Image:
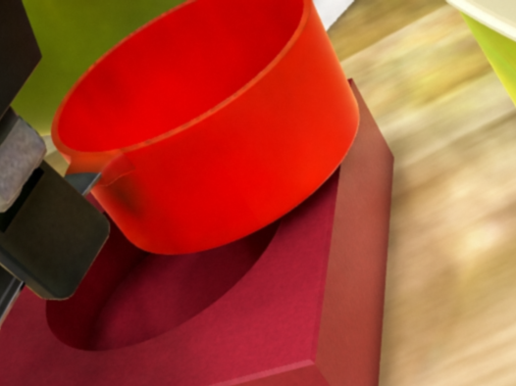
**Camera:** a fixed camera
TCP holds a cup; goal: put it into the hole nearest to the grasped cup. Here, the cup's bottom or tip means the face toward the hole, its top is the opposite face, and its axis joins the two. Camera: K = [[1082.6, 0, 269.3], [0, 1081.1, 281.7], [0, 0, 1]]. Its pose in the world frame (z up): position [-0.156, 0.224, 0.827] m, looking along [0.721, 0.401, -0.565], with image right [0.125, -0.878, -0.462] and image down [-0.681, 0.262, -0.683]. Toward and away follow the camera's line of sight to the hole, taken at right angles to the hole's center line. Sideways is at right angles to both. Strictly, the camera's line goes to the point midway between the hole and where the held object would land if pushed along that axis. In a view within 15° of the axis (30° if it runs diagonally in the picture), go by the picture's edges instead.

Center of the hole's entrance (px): (163, 244)
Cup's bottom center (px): (239, 167)
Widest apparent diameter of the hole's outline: 281 px
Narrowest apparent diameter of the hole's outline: 139 px
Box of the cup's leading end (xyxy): [125, 86, 361, 257]
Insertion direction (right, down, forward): [0.46, 0.68, 0.57]
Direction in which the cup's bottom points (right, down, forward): [0.44, 0.71, 0.55]
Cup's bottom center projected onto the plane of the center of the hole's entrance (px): (244, 174)
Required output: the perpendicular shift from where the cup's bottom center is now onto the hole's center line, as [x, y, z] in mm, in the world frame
[-19.7, 21.2, 0.0]
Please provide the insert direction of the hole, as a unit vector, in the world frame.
[0.00, 0.00, -1.00]
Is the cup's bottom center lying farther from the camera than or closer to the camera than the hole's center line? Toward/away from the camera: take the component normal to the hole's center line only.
Farther
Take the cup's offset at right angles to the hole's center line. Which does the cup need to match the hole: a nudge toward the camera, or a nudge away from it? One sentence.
It needs a nudge toward the camera.
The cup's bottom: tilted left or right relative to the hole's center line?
Left
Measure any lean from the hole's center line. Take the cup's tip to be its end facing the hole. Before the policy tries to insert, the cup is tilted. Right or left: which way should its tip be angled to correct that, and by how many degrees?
Right, 2 degrees
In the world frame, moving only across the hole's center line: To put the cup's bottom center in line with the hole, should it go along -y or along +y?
+y
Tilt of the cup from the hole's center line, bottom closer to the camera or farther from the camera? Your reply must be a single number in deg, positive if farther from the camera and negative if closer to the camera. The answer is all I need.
-1
